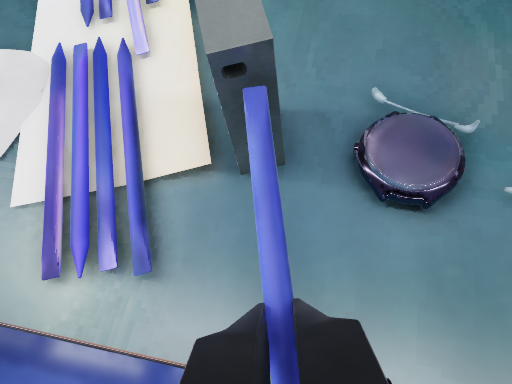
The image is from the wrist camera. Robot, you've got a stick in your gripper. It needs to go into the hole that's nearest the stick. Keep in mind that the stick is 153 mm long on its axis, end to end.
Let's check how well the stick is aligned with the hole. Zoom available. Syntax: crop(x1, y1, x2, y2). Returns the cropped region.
crop(200, 40, 320, 160)
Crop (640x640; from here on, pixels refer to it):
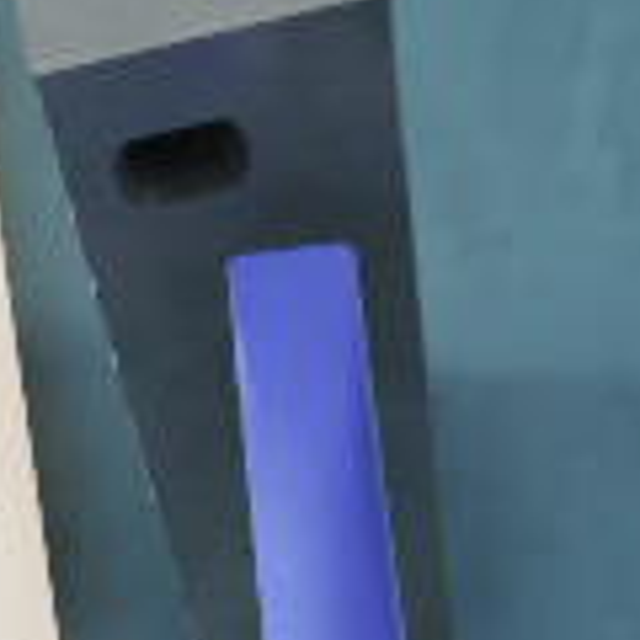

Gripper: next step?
Tilt the stick's tail end 7° right, pivoting on its leading end. Move the stick 5.4 mm left and 2.8 mm closer to the camera. Then slide it straight in.
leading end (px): (289, 252)
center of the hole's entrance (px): (182, 164)
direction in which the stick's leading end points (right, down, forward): [-0.09, -0.89, 0.44]
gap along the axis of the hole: 7.3 mm
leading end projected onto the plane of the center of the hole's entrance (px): (268, 172)
